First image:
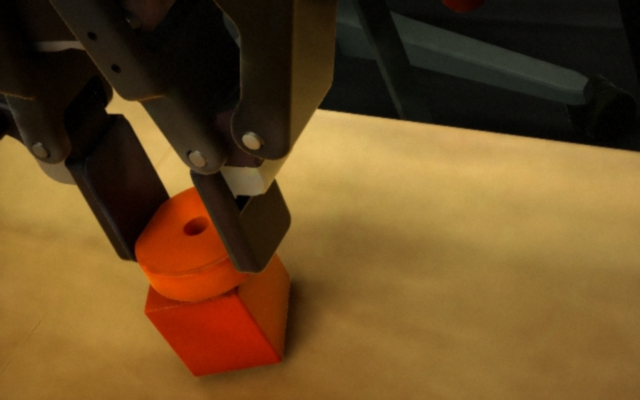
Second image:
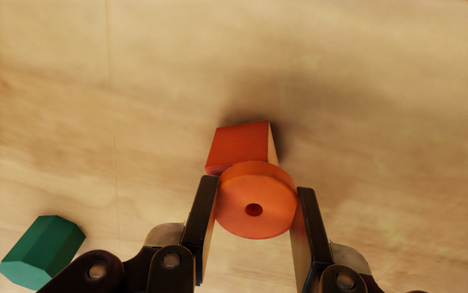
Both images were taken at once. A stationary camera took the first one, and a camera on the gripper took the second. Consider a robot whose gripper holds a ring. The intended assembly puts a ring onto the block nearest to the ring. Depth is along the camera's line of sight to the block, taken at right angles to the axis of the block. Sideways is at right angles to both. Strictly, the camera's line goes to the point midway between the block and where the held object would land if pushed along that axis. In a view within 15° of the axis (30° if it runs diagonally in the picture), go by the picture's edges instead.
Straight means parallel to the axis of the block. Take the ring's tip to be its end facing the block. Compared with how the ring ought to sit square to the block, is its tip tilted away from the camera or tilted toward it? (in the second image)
Away from the camera
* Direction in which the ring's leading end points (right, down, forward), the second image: [0.09, -0.52, 0.85]
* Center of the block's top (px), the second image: (243, 191)
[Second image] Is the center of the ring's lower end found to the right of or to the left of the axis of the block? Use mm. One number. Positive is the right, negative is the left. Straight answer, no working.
+5.4
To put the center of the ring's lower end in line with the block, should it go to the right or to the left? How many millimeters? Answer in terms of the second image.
Left, 5.4 mm
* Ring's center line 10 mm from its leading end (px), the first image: (197, 226)
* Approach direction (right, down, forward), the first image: [0.35, 0.66, 0.67]
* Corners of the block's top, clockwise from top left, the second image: (203, 168), (267, 159), (281, 212), (224, 217)
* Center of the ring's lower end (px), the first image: (210, 252)
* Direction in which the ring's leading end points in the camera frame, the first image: [0.31, 0.72, 0.62]
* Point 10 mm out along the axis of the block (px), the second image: (242, 208)
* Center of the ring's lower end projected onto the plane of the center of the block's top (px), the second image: (255, 191)
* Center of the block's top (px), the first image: (196, 257)
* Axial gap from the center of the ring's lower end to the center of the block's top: 1.8 mm
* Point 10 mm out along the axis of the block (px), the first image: (181, 234)
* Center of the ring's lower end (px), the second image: (255, 194)
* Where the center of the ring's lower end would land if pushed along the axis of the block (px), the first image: (213, 256)
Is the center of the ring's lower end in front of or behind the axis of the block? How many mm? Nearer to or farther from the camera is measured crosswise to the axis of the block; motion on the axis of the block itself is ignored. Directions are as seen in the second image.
In front, 0.7 mm
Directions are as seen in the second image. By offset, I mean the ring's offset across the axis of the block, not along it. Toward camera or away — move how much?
0.7 mm away from the camera.
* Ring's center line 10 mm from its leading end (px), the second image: (255, 210)
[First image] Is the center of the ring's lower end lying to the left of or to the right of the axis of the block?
Right
